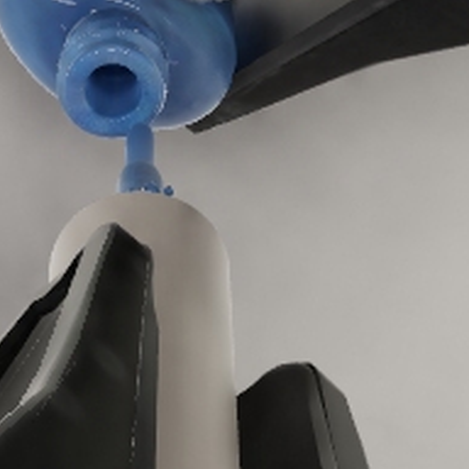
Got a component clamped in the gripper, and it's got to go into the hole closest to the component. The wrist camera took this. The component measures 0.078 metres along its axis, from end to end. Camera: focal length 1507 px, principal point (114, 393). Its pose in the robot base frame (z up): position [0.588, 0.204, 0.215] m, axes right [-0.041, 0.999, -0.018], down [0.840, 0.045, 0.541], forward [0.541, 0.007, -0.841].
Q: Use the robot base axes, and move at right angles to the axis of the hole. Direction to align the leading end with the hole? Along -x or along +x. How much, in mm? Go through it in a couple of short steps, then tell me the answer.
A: Move right ≈ -3.3 mm, along [-0.02, 1.00, 0.00]
Move farther from the camera ≈ -3.5 mm, along [1.00, 0.02, 0.00]
x: -3.3 × -0.02 + -3.5 × 1.0 = -3.4 mm
So: -x, 3.4 mm
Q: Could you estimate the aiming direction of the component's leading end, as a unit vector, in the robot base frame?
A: [0.00, 0.00, -1.00]
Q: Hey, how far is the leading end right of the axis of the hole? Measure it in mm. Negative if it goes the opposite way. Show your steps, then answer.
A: Leading end at (140, 127), hole at (112, 91)
Gap along the axis ≈ 1.7 mm
Pushed straight in, it lands at (140, 121)
Its miss has a component of 29.0 px right
Scale that way ≈ 8.9 px/mm
Offset = 29.0 / 8.9 = 3.3 mm
So: 3.3
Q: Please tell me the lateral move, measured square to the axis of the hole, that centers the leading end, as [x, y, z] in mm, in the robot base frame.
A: [-3.4, -3.3, 0.0]
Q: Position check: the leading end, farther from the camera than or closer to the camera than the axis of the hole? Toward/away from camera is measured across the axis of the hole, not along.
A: Farther
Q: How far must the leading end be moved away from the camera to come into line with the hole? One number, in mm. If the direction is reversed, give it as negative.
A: -3.5
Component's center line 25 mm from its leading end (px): (140, 227)
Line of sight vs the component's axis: 23°
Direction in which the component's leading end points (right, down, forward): [0.02, -0.54, 0.84]
